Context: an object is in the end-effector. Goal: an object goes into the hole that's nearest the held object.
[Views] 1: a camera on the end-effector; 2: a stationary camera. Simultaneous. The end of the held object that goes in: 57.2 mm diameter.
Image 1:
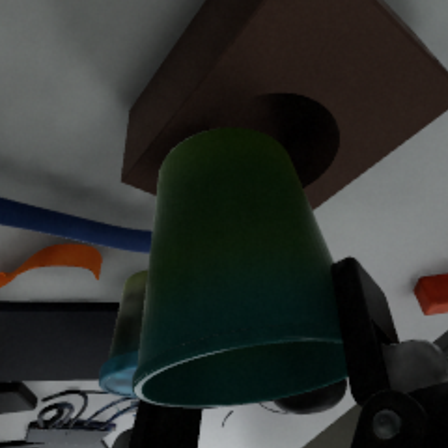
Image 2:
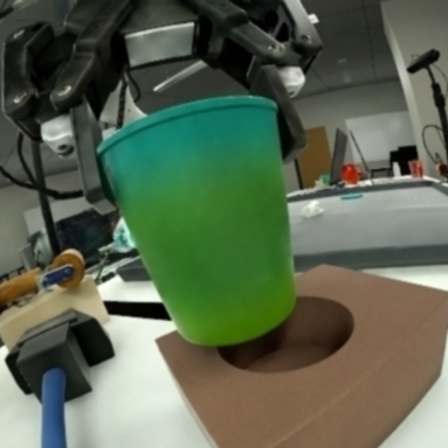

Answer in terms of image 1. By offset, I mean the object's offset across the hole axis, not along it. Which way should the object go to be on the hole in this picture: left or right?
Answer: right
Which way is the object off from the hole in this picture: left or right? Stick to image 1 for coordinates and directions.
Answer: left
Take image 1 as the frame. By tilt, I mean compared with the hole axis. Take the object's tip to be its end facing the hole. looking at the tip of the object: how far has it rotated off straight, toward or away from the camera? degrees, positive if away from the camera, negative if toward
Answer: -4°
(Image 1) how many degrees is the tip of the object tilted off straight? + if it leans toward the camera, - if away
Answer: +4°
